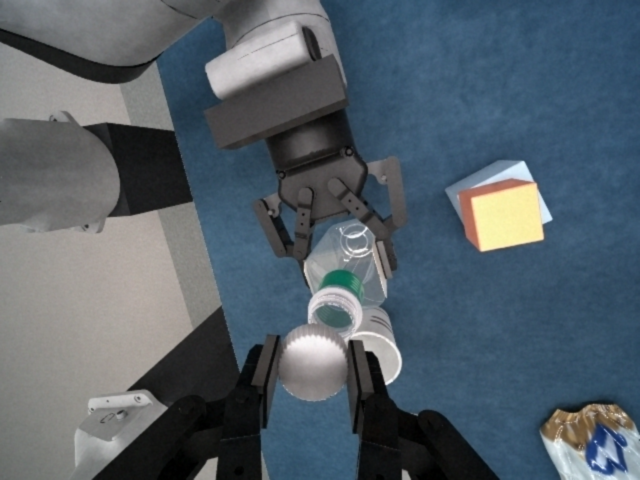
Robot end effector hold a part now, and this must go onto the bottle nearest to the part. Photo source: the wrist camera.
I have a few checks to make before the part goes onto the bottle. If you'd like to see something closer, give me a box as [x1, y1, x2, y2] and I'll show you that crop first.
[250, 270, 380, 400]
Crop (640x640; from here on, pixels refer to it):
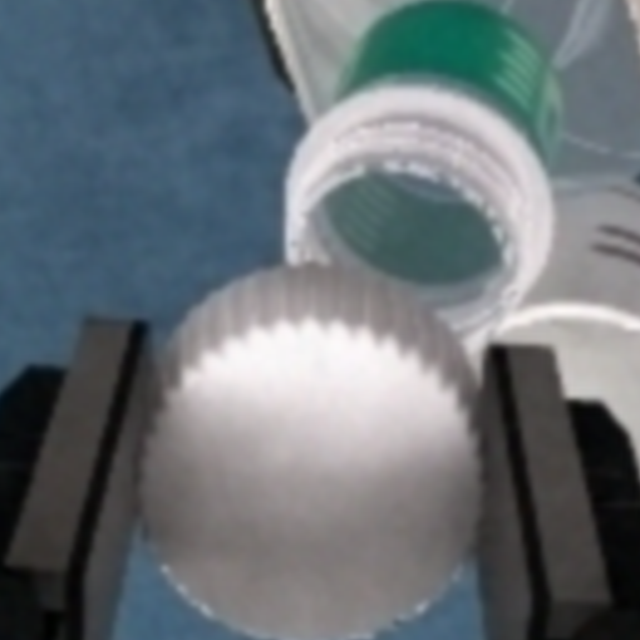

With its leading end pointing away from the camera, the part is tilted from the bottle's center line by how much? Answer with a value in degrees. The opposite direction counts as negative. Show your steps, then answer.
Leading end at x=314, y=416
10 mm back along its center line: x=312, y=469
If it were straight, that would be at x=291, y=477
The difference has a component of 13.5 px closer to the camera
At about 7.95 px/mm, that's 13.5 / 7.95 = 1.7 mm
Its back end leans asin(1.7 / 10) = 10° that way, so its leading end points farther from the camera
Answer: +10

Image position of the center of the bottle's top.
x=400, y=267

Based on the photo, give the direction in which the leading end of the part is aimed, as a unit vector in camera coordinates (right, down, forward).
[-0.01, -0.16, 0.99]

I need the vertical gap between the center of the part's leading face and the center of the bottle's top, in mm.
31.6 mm

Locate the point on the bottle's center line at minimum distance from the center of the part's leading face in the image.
x=349, y=422

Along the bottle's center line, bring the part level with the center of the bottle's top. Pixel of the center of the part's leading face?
x=370, y=262
